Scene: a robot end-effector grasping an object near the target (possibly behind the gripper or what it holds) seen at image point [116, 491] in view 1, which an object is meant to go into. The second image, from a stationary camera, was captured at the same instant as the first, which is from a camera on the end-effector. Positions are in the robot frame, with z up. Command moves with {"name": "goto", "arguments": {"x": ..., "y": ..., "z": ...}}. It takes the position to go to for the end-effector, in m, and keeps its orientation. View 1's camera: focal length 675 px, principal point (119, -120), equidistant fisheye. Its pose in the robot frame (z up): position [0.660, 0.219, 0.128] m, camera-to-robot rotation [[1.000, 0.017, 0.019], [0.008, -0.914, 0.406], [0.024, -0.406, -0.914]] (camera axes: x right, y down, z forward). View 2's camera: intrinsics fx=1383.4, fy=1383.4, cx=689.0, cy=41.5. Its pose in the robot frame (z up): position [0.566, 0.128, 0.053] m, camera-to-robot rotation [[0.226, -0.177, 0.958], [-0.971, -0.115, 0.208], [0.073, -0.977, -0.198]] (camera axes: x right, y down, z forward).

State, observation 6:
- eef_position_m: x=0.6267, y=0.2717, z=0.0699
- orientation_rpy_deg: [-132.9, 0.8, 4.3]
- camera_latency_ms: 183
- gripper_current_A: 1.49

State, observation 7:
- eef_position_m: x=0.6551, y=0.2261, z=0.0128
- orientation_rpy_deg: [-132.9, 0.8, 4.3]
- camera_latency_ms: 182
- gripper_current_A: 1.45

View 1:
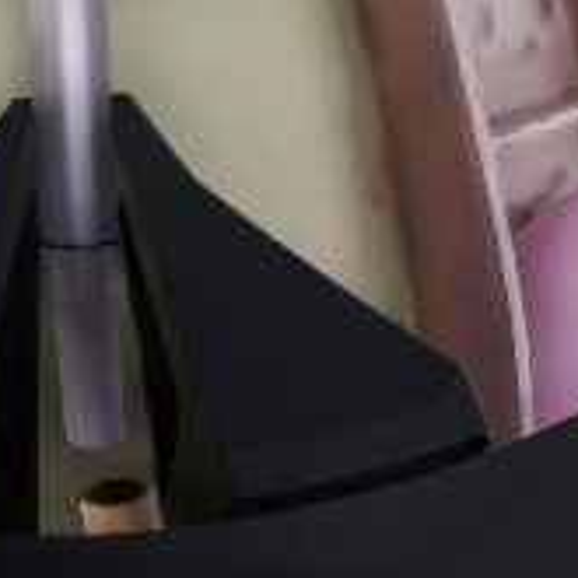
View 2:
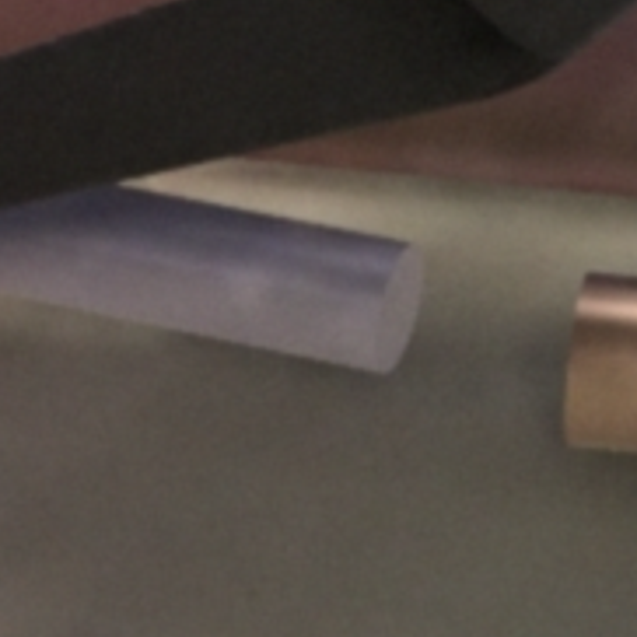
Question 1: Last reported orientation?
[-132.9, 0.8, 4.3]

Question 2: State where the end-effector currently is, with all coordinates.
x=0.6551, y=0.2261, z=0.0128

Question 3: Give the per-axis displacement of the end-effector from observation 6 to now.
x=0.0284, y=-0.0456, z=-0.0571
